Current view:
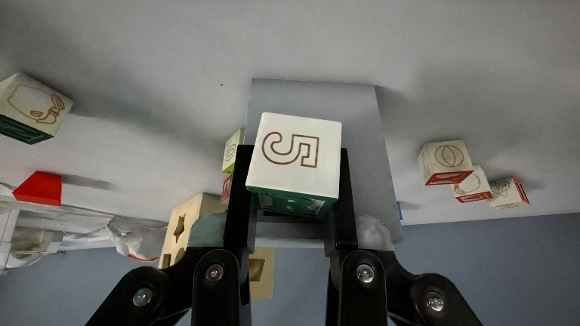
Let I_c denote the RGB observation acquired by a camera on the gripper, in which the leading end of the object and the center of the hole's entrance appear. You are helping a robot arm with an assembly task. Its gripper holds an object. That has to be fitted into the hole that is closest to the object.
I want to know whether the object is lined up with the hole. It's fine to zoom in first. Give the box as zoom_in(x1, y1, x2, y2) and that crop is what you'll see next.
zoom_in(240, 120, 370, 250)
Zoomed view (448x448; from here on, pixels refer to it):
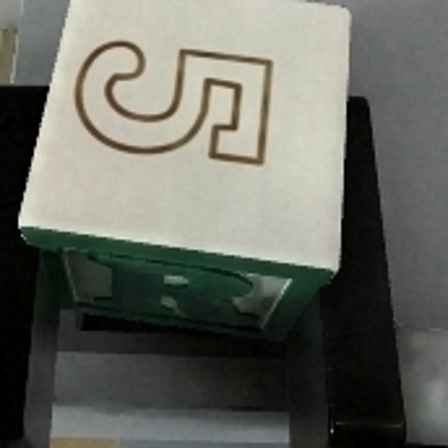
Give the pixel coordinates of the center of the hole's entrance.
(193, 224)
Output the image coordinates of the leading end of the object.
(181, 215)
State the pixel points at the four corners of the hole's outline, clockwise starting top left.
(89, 122), (297, 131), (309, 338), (73, 330)
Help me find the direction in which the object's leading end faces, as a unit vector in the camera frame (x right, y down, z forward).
[-0.03, 0.44, 0.90]
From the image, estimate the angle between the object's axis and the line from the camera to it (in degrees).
21°
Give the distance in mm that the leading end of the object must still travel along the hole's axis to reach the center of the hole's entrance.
5.3 mm
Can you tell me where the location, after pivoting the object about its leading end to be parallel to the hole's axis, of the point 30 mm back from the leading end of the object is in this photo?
(200, 105)
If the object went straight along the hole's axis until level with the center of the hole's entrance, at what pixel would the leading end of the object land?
(179, 229)
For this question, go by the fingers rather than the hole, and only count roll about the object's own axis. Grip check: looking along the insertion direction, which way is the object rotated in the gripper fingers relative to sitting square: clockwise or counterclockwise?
Clockwise
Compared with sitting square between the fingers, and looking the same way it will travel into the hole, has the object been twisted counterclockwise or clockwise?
clockwise
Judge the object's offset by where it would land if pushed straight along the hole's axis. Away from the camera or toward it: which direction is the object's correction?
Away from the camera.
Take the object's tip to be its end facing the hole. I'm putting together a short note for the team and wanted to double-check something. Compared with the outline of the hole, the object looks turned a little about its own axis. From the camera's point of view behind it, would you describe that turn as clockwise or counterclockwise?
Clockwise
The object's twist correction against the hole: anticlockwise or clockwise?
The twist correction is anticlockwise.
